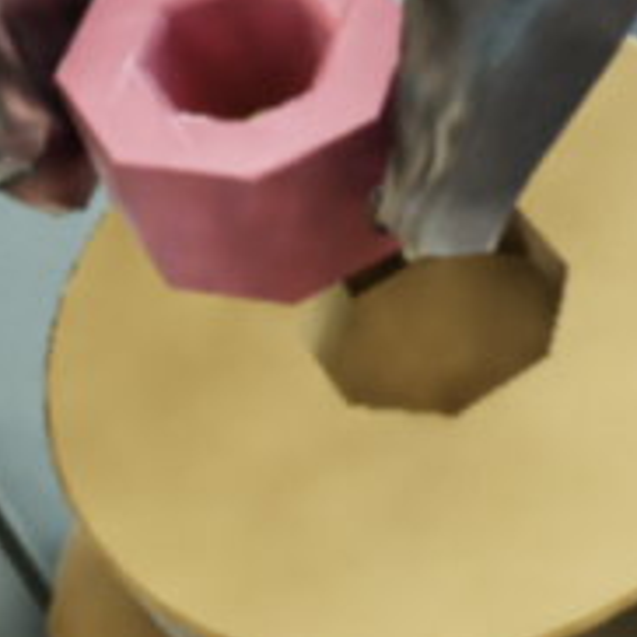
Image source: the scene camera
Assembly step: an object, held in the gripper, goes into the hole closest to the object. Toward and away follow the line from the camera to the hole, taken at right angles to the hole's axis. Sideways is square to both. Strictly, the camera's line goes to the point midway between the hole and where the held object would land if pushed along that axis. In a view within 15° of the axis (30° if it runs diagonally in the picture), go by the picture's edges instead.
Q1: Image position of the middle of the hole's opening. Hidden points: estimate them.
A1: (434, 300)
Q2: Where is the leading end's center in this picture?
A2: (279, 178)
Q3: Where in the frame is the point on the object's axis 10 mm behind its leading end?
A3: (246, 78)
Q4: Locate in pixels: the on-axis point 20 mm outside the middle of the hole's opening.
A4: (370, 144)
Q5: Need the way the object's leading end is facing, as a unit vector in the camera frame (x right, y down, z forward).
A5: [-0.03, 0.55, 0.83]
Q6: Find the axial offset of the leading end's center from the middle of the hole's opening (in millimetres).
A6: 24
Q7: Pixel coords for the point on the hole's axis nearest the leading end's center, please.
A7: (354, 103)
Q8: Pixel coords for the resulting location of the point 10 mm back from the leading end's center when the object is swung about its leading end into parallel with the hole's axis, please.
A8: (231, 80)
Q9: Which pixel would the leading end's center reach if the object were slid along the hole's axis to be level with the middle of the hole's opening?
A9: (372, 369)
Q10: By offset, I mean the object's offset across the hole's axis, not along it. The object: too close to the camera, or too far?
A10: Too close
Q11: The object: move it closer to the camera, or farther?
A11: Farther
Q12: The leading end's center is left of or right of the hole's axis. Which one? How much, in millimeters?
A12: 7 mm left
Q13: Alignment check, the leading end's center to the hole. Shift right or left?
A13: Right
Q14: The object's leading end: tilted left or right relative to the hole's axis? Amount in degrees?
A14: 5 deg left
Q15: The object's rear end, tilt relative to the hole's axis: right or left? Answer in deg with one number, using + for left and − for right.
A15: -5
